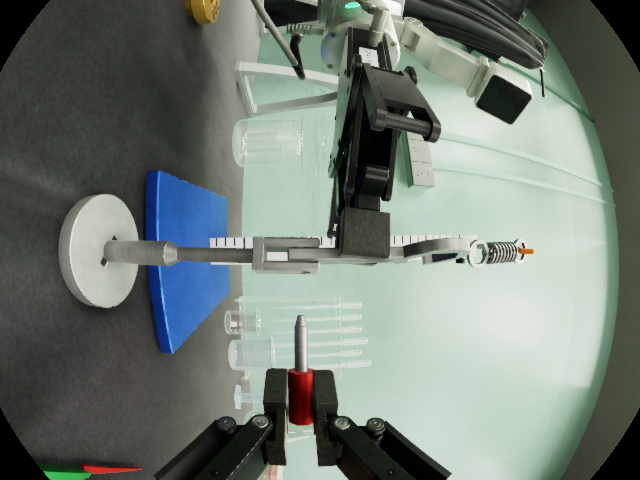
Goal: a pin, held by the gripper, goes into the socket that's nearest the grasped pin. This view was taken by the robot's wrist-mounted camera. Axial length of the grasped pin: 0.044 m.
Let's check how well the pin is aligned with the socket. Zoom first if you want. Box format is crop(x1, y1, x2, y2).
crop(240, 260, 390, 410)
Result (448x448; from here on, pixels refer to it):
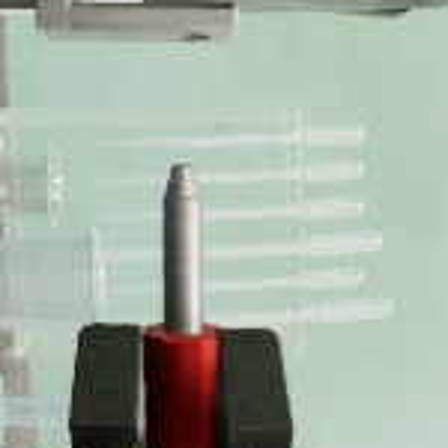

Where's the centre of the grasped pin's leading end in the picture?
(182, 164)

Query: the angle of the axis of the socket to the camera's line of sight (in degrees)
82°

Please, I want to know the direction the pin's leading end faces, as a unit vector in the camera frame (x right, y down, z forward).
[0.00, -0.97, 0.25]

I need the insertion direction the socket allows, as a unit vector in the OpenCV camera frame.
[-0.01, -0.96, 0.27]

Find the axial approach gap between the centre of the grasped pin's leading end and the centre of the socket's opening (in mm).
16.9 mm

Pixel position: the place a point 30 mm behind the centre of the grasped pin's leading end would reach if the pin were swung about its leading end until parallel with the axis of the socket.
(185, 390)

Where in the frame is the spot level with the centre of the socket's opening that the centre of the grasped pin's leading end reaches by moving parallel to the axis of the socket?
(182, 32)

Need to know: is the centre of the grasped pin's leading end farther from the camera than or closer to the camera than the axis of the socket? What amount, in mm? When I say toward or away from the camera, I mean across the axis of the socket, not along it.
Can't tell exactly from this view: probably between 13.0 mm closer and 1.0 mm closer. I'd look again from closer, or from another side.

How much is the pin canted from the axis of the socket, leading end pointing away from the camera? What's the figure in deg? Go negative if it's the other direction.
-1
